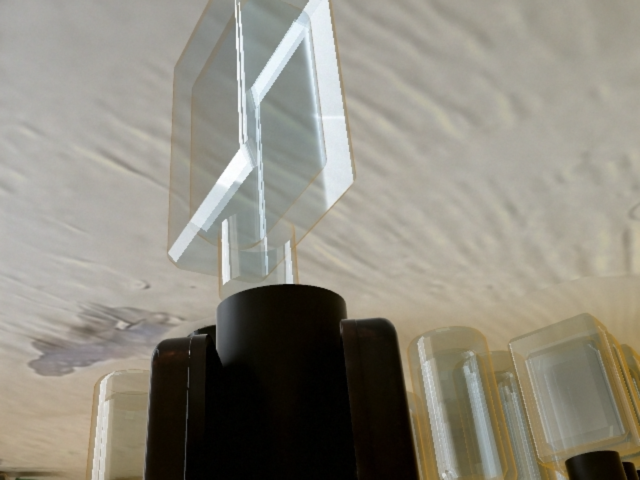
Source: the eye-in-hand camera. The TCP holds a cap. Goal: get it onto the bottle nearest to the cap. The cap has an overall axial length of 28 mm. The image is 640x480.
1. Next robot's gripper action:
Swing the cap's rear end 5° closer to the camera, pivoting on its leading end. Move the cap 3 mm left and 3 mm farther from the camera. Then push it straight on.
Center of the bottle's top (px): (259, 293)
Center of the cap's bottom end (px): (281, 311)
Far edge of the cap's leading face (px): (281, 333)
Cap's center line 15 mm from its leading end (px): (286, 412)
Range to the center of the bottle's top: 11.1 cm
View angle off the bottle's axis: 61°
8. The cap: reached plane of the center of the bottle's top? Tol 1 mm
No
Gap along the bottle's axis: 5 mm
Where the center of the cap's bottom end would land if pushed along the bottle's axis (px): (279, 281)
